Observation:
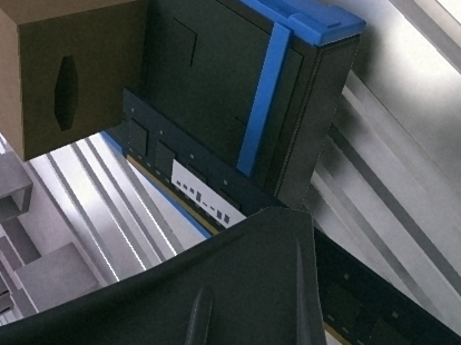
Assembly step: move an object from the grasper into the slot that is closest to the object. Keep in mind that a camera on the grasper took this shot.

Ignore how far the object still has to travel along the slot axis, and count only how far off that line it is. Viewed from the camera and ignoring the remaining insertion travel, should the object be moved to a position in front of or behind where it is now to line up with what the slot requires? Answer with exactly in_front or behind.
behind
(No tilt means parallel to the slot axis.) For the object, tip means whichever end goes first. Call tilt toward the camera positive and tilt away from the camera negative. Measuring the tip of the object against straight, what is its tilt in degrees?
-2°
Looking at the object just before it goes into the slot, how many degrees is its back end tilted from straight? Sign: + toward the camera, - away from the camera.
+2°
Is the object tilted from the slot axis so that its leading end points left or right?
Left
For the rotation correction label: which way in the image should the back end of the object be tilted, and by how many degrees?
Left, 5°
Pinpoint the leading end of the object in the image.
(124, 121)
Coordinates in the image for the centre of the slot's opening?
(66, 95)
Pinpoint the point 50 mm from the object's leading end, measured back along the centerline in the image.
(225, 203)
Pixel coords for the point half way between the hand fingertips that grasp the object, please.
(276, 253)
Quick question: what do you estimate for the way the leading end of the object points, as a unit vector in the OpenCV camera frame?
[-0.77, -0.44, 0.45]
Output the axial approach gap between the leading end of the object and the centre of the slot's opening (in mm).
28 mm
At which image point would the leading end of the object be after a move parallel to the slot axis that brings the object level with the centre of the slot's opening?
(82, 79)
